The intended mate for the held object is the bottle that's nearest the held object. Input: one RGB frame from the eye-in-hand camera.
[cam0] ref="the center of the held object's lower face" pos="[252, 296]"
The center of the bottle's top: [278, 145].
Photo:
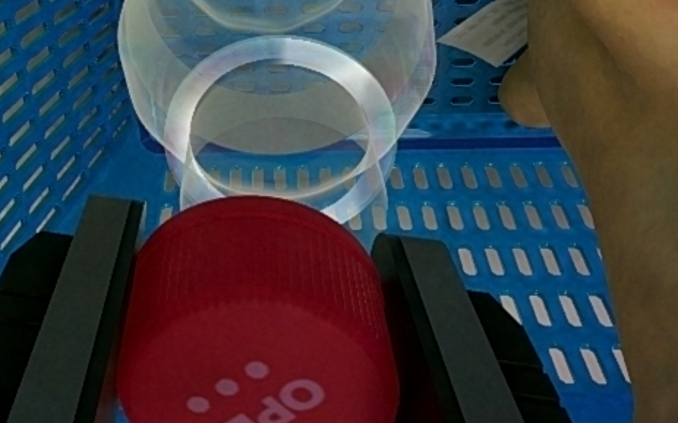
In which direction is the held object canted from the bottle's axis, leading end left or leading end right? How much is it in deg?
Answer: left, 1°
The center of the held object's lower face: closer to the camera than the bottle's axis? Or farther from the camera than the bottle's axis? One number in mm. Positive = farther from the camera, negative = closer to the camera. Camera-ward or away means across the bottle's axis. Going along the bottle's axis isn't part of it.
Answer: +7.2
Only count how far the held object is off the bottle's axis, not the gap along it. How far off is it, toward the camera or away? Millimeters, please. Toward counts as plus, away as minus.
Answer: -7.2 mm
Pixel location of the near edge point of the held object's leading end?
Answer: [249, 193]
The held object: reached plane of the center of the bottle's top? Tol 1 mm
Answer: no
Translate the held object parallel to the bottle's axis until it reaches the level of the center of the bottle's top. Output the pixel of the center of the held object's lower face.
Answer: [253, 188]
